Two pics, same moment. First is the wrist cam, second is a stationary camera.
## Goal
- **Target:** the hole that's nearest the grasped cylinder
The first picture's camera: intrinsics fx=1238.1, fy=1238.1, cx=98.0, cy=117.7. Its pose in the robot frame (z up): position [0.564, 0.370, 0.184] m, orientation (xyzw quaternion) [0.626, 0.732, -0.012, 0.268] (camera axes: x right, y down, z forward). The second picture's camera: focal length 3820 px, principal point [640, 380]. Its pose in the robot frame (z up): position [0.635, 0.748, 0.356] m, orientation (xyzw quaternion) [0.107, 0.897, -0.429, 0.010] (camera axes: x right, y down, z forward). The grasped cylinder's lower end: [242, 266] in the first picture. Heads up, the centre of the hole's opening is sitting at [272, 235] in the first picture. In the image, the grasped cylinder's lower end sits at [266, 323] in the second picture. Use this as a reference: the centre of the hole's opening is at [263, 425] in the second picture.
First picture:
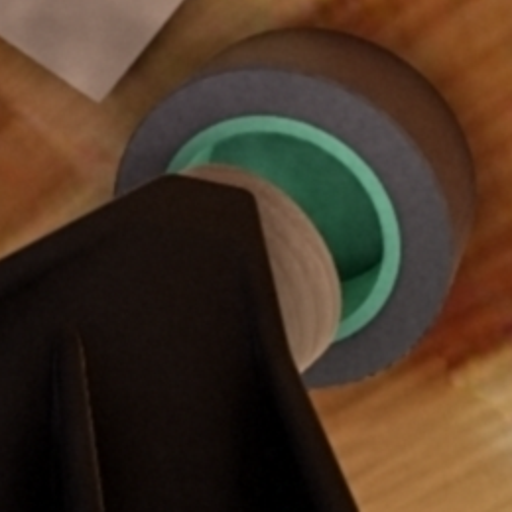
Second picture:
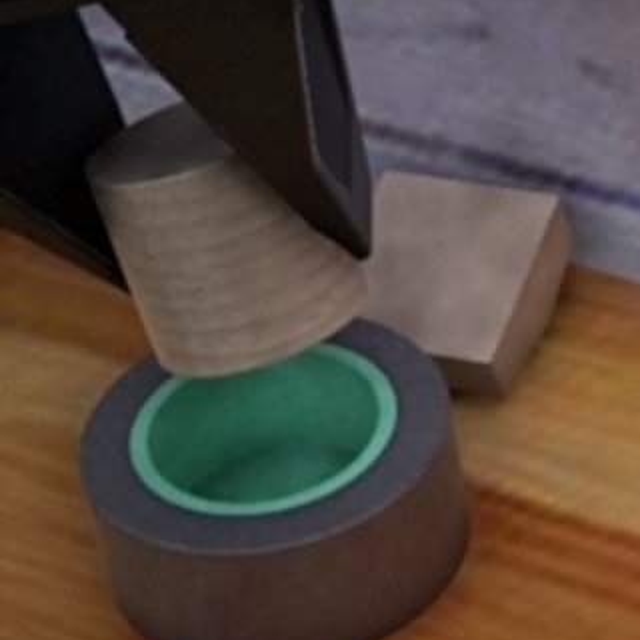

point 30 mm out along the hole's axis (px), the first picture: [205, 329]
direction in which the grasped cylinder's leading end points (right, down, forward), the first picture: [0.65, -0.38, 0.66]
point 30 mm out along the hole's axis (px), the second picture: [224, 254]
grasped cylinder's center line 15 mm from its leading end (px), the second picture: [228, 225]
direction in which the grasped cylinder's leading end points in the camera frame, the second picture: [0.30, 0.87, 0.40]
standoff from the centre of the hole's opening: 18 mm
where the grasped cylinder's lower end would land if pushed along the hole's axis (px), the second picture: [288, 422]
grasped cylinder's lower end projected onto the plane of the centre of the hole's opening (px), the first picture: [280, 215]
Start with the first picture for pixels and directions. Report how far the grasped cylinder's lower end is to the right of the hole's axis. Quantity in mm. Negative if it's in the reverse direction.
1
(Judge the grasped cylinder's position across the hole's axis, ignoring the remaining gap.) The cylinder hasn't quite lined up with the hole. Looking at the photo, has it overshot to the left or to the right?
It has overshot to the right.
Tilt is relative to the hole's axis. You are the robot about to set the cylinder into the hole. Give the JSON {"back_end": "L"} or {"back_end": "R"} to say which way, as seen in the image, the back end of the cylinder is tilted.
{"back_end": "L"}
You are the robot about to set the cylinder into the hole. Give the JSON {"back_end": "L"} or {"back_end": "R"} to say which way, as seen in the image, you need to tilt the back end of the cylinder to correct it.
{"back_end": "R"}
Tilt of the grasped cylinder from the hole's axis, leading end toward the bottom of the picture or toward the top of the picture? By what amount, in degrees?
7° up
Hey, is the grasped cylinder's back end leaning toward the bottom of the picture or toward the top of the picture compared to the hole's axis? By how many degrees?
7° down
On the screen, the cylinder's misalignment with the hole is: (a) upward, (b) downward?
(a) upward
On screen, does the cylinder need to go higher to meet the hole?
No
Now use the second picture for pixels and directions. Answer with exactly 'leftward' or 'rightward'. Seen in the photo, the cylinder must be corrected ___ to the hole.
leftward
